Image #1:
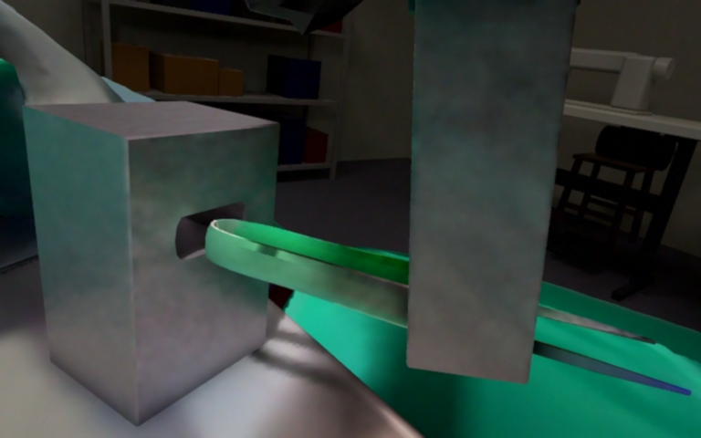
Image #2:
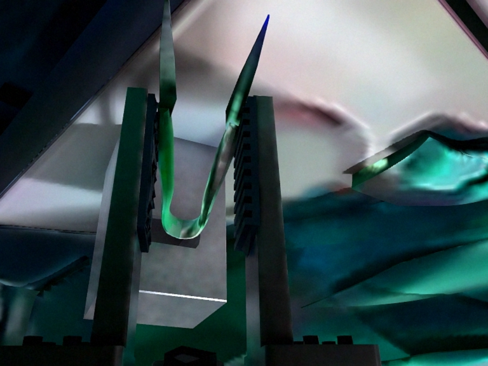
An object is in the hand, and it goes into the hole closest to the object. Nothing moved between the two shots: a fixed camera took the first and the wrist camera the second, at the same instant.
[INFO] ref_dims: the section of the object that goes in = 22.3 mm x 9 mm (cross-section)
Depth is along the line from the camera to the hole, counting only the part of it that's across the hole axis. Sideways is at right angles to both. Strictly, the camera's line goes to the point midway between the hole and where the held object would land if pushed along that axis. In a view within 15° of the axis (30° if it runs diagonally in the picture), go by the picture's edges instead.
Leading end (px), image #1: (209, 235)
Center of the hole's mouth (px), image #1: (213, 230)
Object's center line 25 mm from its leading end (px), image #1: (292, 258)
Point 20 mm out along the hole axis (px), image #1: (267, 251)
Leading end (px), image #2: (181, 230)
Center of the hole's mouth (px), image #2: (172, 231)
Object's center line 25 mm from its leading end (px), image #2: (186, 200)
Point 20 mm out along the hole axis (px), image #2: (187, 210)
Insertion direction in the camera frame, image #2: [-0.42, 0.50, 0.76]
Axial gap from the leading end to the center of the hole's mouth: 2 mm
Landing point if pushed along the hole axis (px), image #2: (180, 232)
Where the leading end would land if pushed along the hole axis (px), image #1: (203, 232)
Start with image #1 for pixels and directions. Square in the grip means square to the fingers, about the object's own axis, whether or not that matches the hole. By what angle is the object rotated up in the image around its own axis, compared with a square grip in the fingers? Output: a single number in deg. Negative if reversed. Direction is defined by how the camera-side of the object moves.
7
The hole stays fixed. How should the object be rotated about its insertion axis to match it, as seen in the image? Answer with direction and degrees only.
counterclockwise 8 degrees
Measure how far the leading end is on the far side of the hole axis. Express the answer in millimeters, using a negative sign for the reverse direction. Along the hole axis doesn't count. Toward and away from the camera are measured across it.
-3
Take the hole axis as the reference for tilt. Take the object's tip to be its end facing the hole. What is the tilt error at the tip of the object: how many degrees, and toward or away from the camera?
13° toward the camera
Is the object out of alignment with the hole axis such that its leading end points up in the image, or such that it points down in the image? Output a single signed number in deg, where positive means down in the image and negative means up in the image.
6
